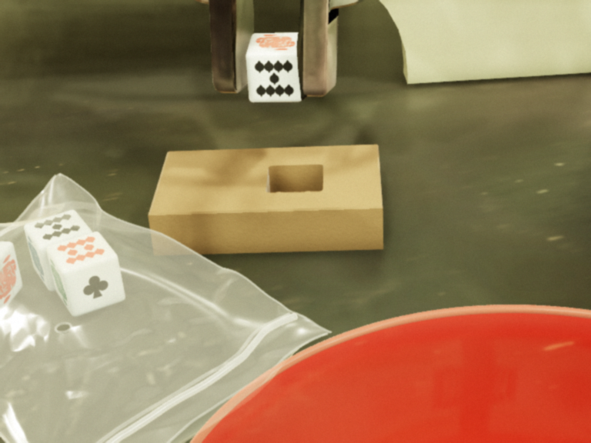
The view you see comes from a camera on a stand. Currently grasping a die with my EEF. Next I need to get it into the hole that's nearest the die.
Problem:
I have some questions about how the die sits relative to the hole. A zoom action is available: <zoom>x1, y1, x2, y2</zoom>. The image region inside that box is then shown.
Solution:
<zoom>150, 10, 360, 220</zoom>
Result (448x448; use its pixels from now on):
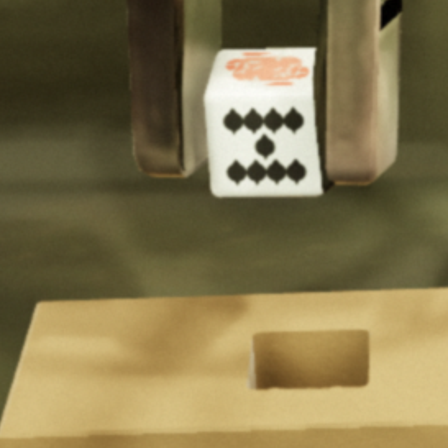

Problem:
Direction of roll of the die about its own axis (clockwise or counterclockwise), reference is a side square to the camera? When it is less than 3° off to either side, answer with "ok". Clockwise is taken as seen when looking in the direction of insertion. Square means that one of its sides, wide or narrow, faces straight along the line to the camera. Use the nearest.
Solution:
clockwise

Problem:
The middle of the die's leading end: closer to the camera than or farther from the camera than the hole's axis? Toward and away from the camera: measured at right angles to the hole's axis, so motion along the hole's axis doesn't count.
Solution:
farther

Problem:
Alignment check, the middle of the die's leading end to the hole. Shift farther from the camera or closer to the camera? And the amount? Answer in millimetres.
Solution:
closer, 5.1 mm

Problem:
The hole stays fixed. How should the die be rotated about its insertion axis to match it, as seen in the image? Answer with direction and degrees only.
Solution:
counterclockwise 3 degrees

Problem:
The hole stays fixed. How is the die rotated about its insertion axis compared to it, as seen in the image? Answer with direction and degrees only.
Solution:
clockwise 3 degrees

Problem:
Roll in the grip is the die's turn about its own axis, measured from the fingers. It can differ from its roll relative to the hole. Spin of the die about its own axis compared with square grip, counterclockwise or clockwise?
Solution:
counterclockwise

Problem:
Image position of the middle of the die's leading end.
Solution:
[273, 174]

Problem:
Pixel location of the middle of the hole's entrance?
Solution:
[309, 359]

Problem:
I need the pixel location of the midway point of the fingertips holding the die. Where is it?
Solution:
[267, 164]

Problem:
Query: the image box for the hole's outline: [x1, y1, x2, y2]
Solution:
[245, 328, 370, 390]

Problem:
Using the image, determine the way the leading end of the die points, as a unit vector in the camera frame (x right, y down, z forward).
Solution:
[0.06, 0.85, 0.53]

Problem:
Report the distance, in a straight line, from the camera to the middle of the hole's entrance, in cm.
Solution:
32.2 cm

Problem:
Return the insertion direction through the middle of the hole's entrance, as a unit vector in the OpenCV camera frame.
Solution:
[0.06, 0.86, 0.51]

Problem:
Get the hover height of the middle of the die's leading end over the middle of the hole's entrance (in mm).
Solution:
26.8 mm

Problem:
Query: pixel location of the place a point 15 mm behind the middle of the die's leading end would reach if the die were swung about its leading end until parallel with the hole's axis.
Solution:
[266, 73]

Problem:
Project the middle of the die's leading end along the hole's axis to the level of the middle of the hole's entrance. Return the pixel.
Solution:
[285, 343]
